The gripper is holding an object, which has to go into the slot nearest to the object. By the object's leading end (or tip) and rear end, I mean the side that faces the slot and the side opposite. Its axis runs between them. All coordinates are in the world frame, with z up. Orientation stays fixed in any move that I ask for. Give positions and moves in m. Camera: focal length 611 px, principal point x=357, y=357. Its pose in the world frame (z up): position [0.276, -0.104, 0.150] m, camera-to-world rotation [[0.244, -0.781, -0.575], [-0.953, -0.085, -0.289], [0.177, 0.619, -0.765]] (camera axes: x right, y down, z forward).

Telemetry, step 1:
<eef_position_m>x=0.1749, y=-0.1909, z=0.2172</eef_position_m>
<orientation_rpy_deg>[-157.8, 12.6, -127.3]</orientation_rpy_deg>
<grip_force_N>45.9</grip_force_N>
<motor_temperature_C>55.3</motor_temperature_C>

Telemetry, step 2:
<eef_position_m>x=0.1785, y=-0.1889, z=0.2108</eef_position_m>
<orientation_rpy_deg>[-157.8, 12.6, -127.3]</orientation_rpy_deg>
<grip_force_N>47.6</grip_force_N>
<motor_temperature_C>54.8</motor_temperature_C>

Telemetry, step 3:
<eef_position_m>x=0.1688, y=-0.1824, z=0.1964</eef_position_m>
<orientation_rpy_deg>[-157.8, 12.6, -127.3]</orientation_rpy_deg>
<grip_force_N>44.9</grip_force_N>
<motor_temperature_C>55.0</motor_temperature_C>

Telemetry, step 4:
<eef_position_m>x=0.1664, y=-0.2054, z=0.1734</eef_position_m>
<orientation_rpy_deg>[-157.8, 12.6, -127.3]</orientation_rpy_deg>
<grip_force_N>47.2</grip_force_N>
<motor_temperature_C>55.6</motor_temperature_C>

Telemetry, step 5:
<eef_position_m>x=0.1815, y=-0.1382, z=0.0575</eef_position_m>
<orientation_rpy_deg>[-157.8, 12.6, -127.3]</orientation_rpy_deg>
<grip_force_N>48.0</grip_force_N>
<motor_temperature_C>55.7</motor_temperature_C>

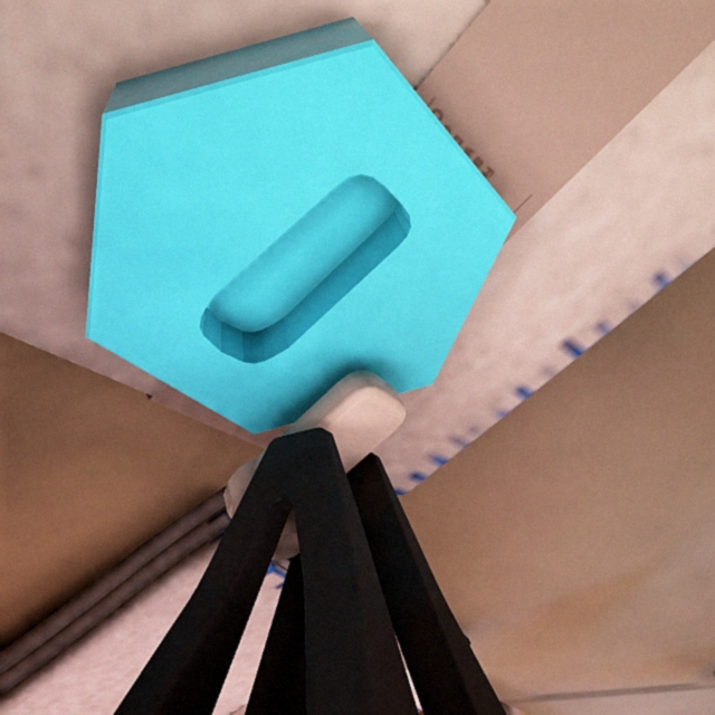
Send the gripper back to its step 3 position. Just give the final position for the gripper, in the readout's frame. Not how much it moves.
x=0.1688, y=-0.1824, z=0.1964
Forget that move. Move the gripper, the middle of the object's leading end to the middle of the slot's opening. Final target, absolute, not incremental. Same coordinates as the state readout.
x=0.2204, y=-0.1298, z=0.0517
